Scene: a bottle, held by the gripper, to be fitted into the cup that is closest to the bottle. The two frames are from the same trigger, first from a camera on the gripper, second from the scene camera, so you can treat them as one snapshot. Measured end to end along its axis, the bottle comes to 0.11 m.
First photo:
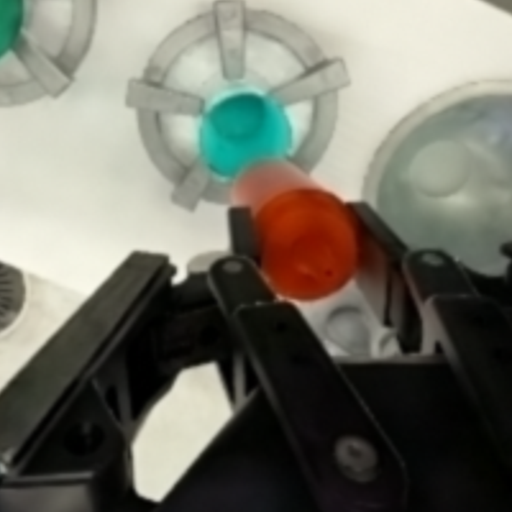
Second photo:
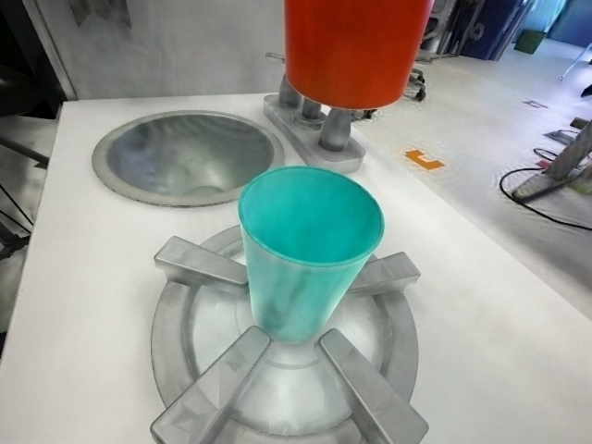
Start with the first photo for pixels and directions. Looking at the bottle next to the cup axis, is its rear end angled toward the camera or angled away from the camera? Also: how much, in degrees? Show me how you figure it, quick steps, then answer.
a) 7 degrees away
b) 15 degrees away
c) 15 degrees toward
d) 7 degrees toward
If it were straight, the bottle would be seen about 22° from end-on
It's seen about 15° from end-on
Its rear end leans 22 - 15 = 7° toward the camera, so its leading end points away from the camera
Answer: d

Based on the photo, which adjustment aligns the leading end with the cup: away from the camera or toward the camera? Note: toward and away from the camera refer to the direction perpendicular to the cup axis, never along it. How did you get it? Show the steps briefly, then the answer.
The first photo: leading end at (269, 193), cup at (245, 138)
The second photo: leading end at (343, 82), cup at (312, 206)
Let g be the gap along the axis, d the offset away from the first photo's camera, and s the offset to the right in the first photo
s ≈ 2.5 mm
In the first photo it looks 27.6 mm out along the axis: 0.27 g + 0.96 d - 0.02 s = 27.6
In the second photo it looks 38.0 mm out along the axis: 0.76 g + 0.63 d + 0.11 s = 38.0
Solving: g = 33.6 mm, d = 19.4 mm
Answer: Toward
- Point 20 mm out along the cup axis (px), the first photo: (248, 149)
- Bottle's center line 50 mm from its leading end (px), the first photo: (282, 226)
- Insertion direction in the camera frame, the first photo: [0.04, -0.29, 0.96]
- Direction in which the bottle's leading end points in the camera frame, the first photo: [0.07, -0.17, 0.98]
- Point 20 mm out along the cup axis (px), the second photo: (324, 152)
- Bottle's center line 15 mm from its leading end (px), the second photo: (356, 21)
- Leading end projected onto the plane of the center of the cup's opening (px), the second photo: (322, 174)
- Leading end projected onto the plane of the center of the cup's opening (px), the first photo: (261, 170)

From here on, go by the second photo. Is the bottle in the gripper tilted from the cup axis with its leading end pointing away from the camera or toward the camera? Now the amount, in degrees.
Away, 7 degrees

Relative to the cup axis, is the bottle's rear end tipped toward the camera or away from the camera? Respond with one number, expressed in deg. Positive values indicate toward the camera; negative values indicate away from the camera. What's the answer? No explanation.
+7

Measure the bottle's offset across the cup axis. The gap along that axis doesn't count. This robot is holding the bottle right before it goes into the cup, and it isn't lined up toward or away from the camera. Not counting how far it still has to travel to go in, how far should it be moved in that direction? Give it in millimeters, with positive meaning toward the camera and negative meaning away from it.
+19.6 mm

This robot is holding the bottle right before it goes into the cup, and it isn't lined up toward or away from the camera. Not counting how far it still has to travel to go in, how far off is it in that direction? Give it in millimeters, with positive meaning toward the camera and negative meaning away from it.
-19.6 mm
